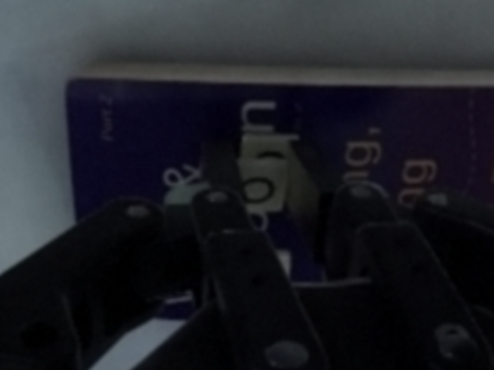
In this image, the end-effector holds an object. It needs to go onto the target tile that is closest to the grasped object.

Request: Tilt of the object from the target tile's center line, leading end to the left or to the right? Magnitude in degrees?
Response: 4° left
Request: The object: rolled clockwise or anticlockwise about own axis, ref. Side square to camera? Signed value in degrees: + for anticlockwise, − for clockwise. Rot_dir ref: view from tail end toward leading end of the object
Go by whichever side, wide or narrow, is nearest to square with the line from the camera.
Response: -15
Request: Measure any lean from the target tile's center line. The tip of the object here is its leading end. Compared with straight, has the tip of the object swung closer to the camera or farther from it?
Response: closer
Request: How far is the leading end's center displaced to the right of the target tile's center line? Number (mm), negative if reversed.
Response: -5.6
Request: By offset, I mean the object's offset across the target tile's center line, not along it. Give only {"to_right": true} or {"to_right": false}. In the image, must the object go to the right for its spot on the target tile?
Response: {"to_right": true}
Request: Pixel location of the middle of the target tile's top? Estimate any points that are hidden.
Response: [270, 165]
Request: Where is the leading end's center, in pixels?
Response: [254, 182]
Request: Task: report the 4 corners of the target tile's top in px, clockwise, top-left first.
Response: [242, 138], [301, 139], [296, 191], [239, 190]
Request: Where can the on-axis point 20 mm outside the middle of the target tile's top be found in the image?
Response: [274, 195]
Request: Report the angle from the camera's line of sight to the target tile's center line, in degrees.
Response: 27
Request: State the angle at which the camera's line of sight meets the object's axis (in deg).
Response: 40
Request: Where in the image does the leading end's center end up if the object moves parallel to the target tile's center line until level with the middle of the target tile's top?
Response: [253, 168]
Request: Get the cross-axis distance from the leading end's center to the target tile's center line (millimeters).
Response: 5.6
